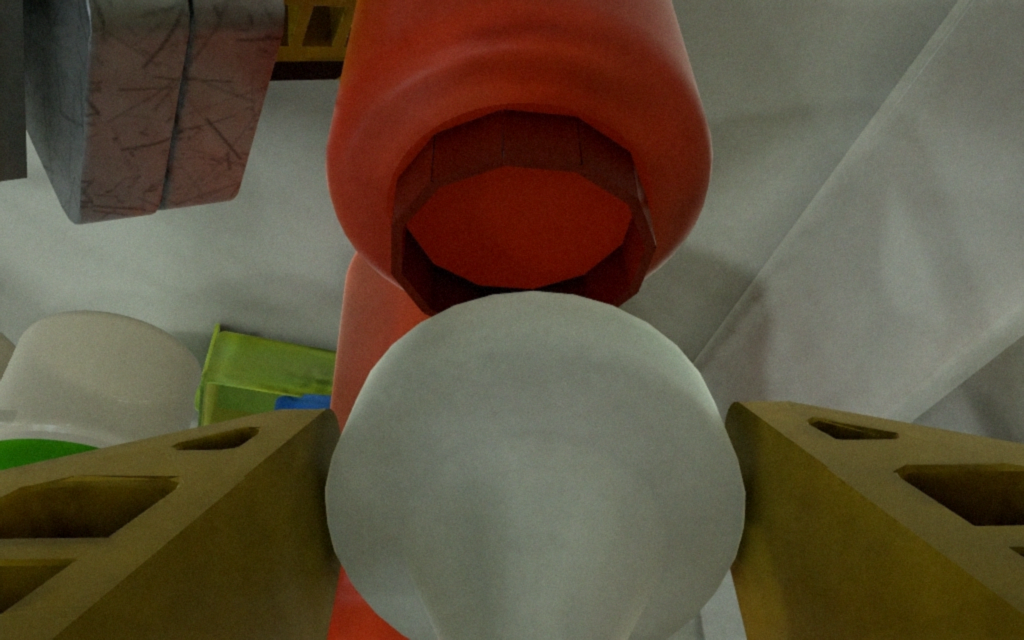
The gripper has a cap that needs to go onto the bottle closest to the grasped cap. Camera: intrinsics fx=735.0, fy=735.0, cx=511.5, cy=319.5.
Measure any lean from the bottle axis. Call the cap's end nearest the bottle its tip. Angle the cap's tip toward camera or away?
toward
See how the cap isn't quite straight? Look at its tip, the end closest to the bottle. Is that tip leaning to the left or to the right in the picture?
Right
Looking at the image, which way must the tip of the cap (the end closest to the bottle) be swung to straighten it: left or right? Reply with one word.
left
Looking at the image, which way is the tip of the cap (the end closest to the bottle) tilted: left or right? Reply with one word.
right
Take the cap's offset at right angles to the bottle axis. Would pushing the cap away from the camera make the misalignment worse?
Yes
